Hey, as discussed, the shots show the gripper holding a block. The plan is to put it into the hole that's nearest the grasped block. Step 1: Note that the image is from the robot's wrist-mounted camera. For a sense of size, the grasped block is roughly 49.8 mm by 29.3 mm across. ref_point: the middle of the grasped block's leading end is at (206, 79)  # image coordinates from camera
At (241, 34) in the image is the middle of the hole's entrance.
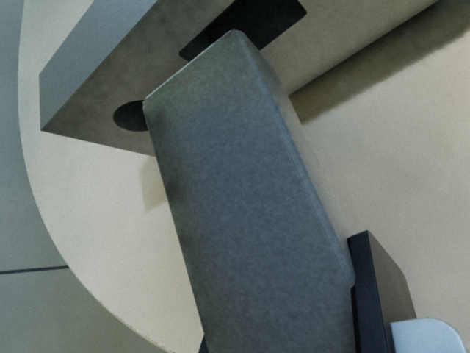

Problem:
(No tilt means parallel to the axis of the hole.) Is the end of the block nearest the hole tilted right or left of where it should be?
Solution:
left
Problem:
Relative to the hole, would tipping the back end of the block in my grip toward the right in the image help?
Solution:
No
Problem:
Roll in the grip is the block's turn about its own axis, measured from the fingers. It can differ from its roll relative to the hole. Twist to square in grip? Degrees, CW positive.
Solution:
-8.0°
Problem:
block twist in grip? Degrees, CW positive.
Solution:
+8.0°
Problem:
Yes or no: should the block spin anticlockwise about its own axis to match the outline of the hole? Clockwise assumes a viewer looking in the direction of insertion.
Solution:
Yes
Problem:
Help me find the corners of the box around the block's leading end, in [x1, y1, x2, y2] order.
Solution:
[142, 24, 267, 119]
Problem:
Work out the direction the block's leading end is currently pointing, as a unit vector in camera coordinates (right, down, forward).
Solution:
[-0.32, -0.88, 0.35]
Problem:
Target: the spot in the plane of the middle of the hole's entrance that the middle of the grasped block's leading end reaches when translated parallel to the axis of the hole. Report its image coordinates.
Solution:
(198, 47)
